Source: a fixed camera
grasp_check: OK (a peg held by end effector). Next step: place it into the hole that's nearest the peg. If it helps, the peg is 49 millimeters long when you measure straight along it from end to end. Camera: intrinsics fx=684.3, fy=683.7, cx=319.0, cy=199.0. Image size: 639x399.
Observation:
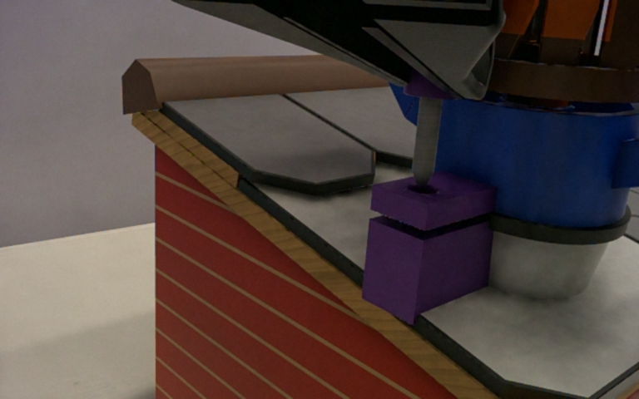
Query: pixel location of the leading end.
(421, 184)
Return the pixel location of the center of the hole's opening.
(423, 188)
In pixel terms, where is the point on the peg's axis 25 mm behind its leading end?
(432, 92)
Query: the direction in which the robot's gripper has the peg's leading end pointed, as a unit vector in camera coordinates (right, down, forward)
[-0.08, 0.97, 0.24]
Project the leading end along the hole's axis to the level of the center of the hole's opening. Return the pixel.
(420, 190)
